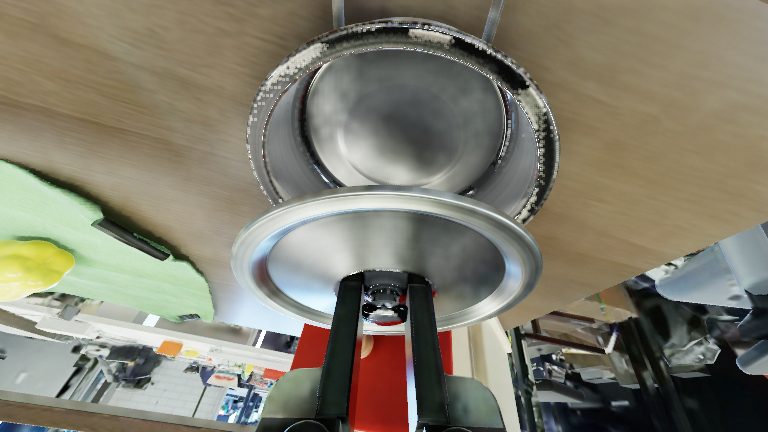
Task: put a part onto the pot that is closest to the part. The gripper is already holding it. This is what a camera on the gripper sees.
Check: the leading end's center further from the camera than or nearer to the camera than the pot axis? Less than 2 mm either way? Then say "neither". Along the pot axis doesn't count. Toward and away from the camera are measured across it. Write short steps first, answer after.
Leading end at [385, 282], pot at [394, 194]
Gap along the axis ≈ 23.2 mm
Pushed straight on, it lands at [391, 230]
Its miss has a component of 35.9 px further from the camera
Scale that way ≈ 1.69 px/mm
Offset = 35.9 / 1.69 = 21.2 mm
So: Further

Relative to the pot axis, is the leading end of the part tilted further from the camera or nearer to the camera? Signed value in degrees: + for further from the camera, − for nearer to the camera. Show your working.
If it were straight, the part would be seen about 65° from end-on
It's seen about 64° from end-on
Its rear end leans 65 - 64 = 1° nearer to the camera, so its leading end points further from the camera
So: 1

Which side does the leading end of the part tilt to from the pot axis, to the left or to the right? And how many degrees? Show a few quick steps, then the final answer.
Leading end at [385, 282]
10 mm back along its center line: [384, 311]
If it were straight, that would be at [381, 311]
The difference has a component of 2.7 px to the right
At about 3.03 px/mm, that's 2.7 / 3.03 = 0.9 mm
Its rear end leans asin(0.9 / 10) = 5° that way, so its leading end points to the left
So: 5 degrees left
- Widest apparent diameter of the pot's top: 317 px
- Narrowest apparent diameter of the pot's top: 242 px
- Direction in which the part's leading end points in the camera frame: [0.02, -0.77, 0.64]
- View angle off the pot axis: 46 degrees
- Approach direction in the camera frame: [0.12, -0.77, 0.63]
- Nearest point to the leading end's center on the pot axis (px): [386, 251]
